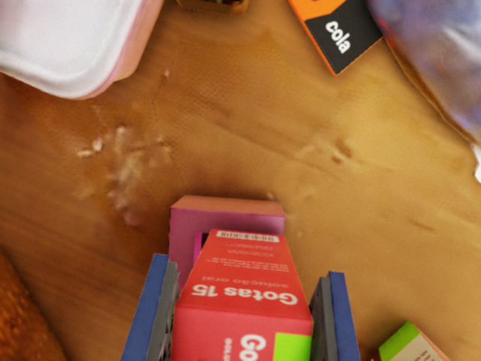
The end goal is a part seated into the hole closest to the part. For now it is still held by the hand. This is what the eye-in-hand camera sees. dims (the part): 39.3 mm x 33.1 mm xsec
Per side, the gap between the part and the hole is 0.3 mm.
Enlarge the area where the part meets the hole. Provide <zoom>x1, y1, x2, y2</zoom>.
<zoom>130, 111, 380, 361</zoom>
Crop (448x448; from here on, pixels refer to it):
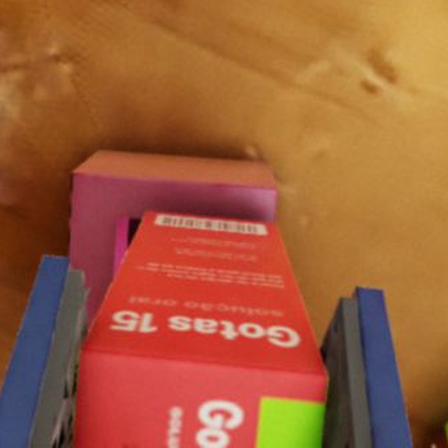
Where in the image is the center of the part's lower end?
(204, 292)
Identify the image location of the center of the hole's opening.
(176, 296)
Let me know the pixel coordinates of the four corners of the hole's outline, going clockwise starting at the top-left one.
(116, 216), (245, 226), (234, 373), (108, 363)
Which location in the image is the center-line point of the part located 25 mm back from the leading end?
(201, 329)
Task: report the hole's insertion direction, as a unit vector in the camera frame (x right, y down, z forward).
[0.04, -0.11, 0.99]
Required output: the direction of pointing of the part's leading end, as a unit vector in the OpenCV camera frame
[0.03, -0.09, 1.00]
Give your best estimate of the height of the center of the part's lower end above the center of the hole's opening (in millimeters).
7.4
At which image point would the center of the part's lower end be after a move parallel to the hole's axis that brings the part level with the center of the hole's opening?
(205, 283)
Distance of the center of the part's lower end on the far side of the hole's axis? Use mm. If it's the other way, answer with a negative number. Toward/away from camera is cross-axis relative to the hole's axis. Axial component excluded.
-4.5
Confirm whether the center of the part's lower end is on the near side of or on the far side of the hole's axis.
Near side
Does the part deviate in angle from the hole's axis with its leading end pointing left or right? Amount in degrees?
0 deg
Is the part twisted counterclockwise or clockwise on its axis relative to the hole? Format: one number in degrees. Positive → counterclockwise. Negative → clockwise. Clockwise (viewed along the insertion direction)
-1
